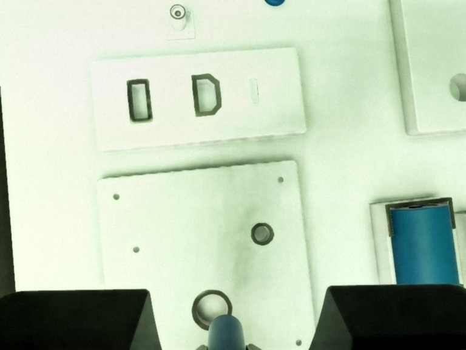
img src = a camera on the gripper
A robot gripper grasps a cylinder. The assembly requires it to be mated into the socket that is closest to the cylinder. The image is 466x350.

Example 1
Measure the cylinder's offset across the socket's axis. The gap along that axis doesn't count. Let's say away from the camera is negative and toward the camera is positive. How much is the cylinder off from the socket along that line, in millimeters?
-2 mm
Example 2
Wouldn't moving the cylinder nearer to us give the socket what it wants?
Yes
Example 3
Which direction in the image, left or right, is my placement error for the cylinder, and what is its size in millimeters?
Right, 4 mm
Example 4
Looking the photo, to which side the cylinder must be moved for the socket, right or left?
Left
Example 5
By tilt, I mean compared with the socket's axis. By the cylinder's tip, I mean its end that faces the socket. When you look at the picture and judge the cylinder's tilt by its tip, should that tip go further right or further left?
The tip should go further left.
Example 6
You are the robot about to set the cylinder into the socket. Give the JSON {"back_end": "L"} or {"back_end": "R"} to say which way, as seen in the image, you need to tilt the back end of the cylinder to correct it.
{"back_end": "R"}
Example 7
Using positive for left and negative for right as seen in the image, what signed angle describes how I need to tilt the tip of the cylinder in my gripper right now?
4°
